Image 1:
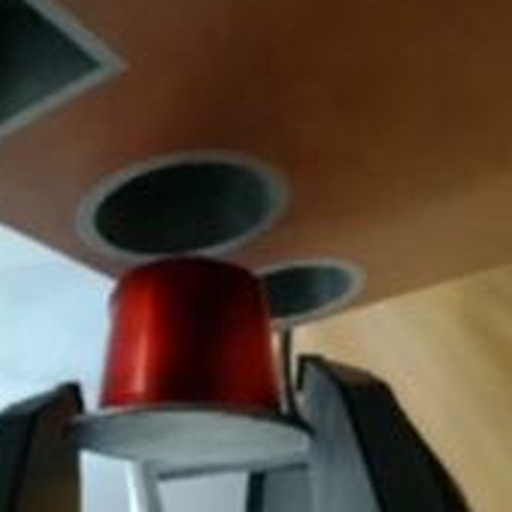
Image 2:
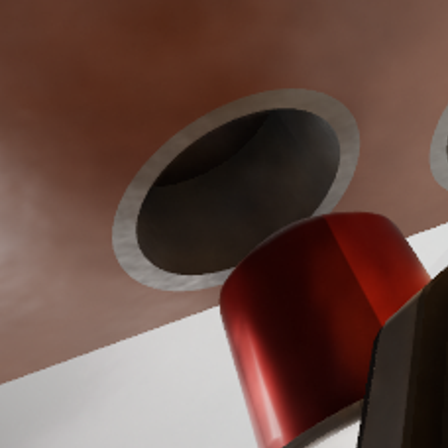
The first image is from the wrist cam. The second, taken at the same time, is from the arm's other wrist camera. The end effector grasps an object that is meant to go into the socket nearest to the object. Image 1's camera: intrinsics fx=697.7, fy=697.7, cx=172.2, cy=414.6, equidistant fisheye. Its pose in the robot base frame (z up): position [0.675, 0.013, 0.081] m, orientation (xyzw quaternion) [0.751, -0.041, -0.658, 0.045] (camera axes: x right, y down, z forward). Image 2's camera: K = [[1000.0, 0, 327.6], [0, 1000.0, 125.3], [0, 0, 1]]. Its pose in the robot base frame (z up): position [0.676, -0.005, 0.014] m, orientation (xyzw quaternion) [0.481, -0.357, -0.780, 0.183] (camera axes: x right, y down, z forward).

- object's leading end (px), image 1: (190, 269)
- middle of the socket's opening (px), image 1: (183, 213)
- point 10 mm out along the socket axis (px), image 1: (194, 269)
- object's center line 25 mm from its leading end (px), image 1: (188, 423)
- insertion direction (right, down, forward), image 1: [-0.15, -0.96, 0.23]
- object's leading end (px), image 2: (297, 242)
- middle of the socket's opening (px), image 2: (242, 196)
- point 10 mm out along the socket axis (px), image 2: (280, 253)
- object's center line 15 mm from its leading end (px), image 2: (346, 349)
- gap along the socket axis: 7.7 mm
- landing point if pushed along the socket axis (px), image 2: (269, 199)
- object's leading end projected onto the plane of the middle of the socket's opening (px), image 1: (183, 227)

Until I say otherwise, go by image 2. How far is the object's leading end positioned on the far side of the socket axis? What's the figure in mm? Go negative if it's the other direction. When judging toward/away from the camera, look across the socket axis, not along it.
3.9

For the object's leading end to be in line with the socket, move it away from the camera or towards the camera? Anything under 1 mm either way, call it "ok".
towards

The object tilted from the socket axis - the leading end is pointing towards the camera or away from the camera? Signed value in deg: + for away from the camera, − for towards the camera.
-5

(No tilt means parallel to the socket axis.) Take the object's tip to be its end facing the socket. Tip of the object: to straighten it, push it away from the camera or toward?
Away

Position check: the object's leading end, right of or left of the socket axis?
right

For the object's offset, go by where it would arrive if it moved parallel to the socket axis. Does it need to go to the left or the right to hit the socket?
left

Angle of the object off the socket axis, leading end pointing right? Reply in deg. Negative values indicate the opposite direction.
8

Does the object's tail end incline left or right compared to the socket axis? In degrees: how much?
left, 8 deg

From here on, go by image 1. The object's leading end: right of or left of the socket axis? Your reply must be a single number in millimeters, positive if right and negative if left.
-0.5
